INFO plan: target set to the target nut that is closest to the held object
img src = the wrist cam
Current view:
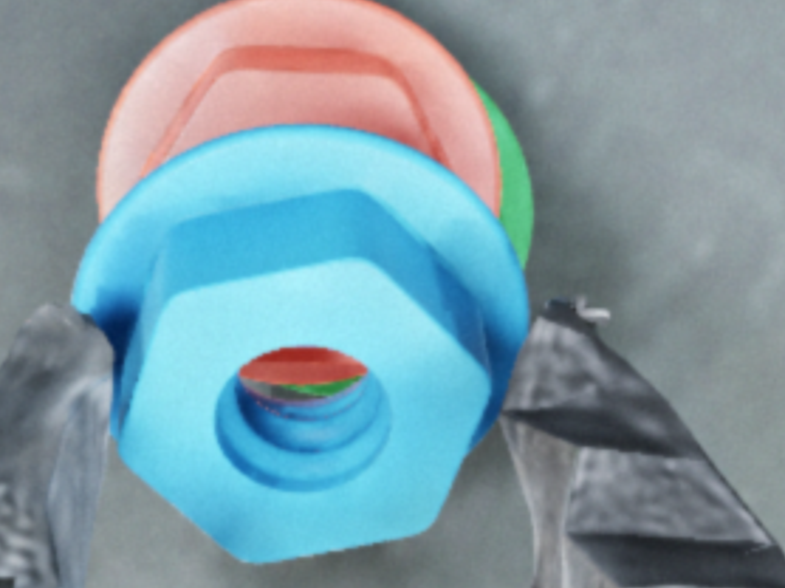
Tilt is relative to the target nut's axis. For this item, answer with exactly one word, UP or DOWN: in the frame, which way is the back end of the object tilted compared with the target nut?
DOWN
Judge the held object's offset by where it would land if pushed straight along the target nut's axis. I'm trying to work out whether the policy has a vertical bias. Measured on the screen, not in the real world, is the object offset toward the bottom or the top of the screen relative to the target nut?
Bottom
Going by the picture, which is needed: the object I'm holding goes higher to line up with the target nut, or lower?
higher
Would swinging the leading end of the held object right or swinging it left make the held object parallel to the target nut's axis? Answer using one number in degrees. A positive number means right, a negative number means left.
0
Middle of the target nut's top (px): (302, 220)
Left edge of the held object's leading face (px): (71, 324)
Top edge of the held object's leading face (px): (300, 117)
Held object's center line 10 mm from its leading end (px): (302, 398)
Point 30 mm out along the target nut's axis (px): (310, 326)
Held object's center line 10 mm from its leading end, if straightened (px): (302, 362)
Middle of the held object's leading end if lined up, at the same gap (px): (304, 246)
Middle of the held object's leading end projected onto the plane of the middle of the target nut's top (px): (297, 292)
